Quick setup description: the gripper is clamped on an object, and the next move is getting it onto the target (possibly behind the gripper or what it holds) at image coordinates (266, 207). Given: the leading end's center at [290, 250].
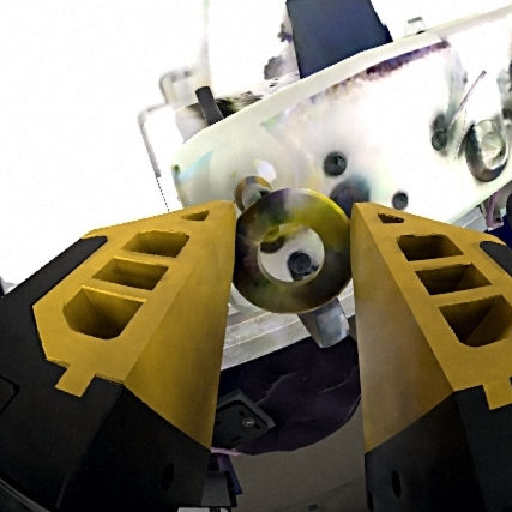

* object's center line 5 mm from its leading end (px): [290, 255]
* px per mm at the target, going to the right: 3.1
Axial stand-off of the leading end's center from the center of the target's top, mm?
Hard to tell when looking along the axis: probably 8 to 20 mm. A side view would settle it.
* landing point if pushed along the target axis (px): [277, 237]
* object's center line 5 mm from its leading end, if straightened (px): [295, 255]
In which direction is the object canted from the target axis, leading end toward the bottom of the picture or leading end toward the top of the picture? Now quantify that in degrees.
down, 3.2°
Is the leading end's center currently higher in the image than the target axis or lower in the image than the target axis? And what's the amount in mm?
lower, 10 mm
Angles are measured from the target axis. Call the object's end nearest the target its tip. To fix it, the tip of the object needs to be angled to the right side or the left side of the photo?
It needs to be angled to the left side.
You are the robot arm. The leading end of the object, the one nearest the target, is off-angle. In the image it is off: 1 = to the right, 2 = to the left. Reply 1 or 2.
1
